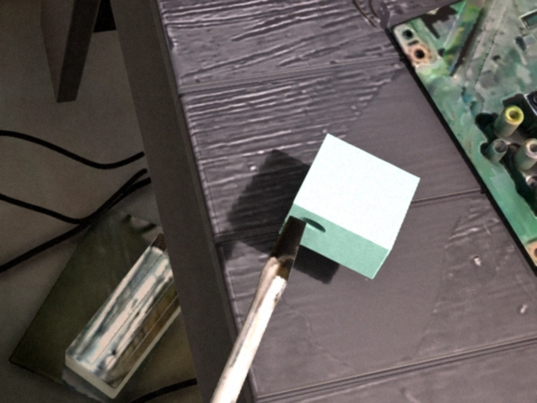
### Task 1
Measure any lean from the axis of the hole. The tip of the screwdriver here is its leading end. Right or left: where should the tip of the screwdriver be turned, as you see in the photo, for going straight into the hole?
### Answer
right

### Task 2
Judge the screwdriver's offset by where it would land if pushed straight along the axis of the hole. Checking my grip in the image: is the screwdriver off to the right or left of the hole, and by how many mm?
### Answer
Left, 5.1 mm

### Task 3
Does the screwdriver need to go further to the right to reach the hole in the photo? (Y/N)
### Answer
Y

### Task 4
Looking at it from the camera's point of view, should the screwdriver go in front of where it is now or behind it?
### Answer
behind

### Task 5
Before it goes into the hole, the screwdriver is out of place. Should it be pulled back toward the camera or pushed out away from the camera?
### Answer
Pushed out

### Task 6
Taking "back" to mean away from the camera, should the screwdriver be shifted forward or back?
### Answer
back

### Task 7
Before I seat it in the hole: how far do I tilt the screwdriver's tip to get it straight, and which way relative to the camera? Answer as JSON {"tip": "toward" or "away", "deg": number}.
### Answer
{"tip": "away", "deg": 6.0}
